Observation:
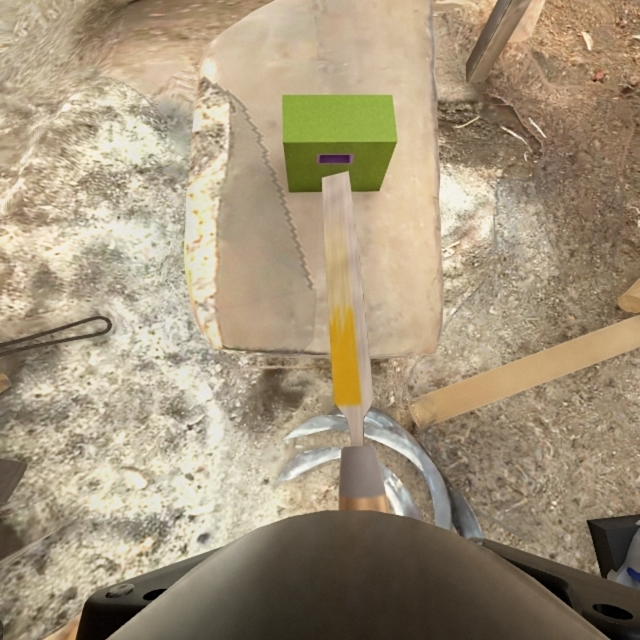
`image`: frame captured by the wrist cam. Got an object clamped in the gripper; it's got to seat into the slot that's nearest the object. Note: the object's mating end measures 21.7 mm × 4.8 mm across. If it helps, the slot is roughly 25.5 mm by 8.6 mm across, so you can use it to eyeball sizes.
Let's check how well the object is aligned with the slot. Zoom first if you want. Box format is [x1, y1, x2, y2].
[250, 90, 450, 290]
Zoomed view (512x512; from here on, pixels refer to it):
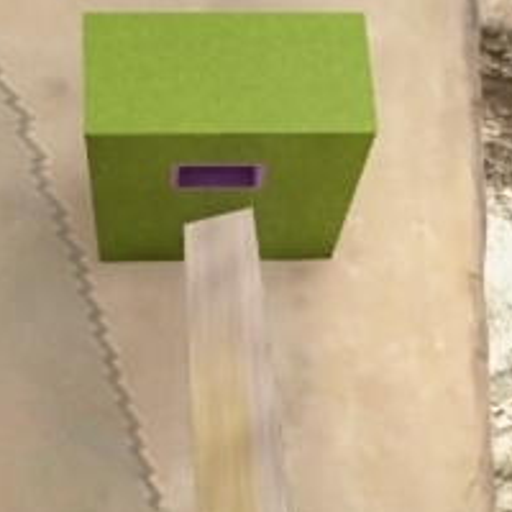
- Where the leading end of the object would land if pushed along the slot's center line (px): (214, 156)
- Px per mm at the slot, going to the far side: 2.4
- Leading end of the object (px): (218, 221)
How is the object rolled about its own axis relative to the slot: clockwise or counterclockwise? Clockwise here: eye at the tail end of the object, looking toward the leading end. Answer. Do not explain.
Counterclockwise
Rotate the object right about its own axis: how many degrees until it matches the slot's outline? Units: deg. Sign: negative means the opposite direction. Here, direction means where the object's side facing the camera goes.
16
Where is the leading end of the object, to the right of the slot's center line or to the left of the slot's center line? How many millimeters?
Left, 0.5 mm
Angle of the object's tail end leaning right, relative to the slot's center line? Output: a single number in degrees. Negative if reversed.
1
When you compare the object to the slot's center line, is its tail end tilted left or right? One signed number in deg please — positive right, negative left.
1
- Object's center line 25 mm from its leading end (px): (224, 285)
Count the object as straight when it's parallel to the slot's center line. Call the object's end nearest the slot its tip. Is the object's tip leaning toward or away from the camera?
It's leaning away from the camera.
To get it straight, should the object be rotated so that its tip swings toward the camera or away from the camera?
Toward the camera
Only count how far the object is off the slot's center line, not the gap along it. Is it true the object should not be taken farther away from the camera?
No
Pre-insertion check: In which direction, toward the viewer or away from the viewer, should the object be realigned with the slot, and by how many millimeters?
Away from the viewer, 8.2 mm
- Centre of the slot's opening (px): (217, 176)
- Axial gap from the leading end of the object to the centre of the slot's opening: 23.1 mm
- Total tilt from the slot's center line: 10 degrees
